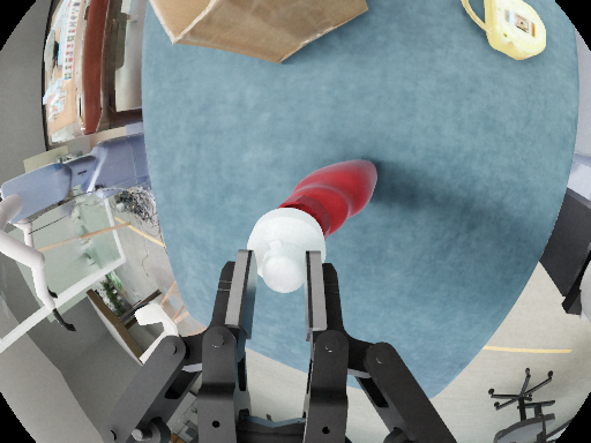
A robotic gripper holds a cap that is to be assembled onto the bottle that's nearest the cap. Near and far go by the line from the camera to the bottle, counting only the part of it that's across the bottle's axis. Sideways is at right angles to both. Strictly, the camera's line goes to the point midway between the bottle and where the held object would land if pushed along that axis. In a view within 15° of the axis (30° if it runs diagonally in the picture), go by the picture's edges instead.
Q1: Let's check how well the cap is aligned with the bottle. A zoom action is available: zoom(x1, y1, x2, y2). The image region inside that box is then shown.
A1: zoom(200, 170, 340, 310)
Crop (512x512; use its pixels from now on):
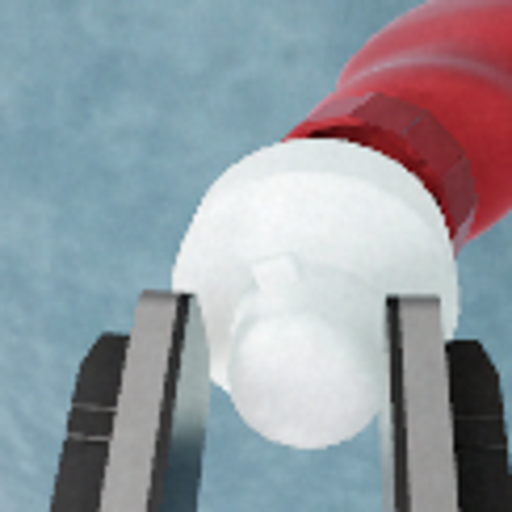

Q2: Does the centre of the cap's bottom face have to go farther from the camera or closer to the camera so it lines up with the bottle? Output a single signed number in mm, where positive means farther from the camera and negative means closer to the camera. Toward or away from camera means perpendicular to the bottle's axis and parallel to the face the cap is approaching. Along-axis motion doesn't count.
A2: -2.3

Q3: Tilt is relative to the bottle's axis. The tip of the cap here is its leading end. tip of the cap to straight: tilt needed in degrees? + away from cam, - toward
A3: -16°

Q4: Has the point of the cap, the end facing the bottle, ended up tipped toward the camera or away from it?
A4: Away from it

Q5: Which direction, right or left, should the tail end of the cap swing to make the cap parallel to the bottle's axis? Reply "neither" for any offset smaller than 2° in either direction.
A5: left
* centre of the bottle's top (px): (351, 218)
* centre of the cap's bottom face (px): (319, 262)
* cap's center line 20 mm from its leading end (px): (312, 328)
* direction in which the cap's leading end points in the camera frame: [0.02, -0.38, 0.92]
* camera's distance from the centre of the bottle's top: 14.4 cm
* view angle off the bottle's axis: 36°
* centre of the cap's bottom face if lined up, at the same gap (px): (322, 249)
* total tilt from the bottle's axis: 23°
